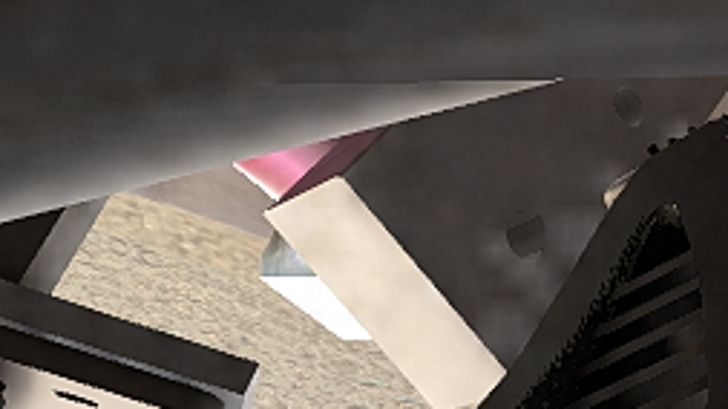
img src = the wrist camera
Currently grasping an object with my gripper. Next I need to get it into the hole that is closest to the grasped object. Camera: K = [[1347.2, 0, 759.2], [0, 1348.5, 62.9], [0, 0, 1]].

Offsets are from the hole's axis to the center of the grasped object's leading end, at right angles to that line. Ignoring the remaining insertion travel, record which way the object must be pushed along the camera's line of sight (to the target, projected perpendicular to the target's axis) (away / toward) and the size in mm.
Away, 2 mm

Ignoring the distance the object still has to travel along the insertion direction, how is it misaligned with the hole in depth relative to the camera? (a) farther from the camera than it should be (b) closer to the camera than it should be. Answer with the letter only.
b
